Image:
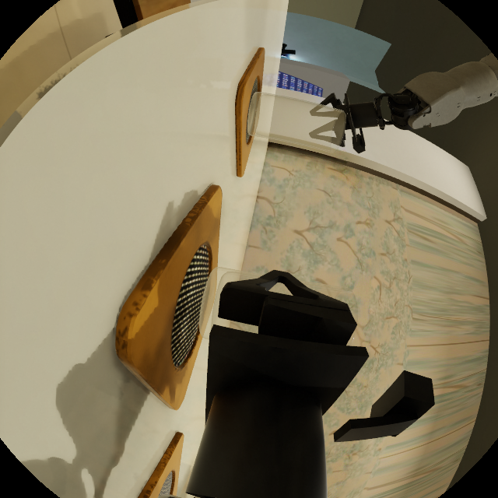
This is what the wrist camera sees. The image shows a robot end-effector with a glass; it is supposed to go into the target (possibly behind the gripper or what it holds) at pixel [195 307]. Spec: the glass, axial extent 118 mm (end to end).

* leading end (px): (208, 301)
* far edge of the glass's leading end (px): (213, 303)
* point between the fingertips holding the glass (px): (274, 305)
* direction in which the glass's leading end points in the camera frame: [-0.98, -0.17, 0.04]
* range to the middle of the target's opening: 16.7 cm
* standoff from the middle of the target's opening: 5.4 mm
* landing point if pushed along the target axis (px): (202, 300)
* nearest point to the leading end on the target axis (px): (202, 308)

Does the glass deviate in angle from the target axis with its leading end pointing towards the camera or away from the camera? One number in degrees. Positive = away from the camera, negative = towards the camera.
1

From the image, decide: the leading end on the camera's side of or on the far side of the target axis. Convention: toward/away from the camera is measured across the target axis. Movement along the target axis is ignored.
far side

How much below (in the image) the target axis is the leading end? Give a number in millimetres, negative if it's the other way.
-6.4

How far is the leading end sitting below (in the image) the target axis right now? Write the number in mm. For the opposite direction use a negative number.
-6.4

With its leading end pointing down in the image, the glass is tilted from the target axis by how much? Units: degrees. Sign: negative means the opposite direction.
1

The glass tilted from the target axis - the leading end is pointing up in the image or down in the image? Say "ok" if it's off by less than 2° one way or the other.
ok
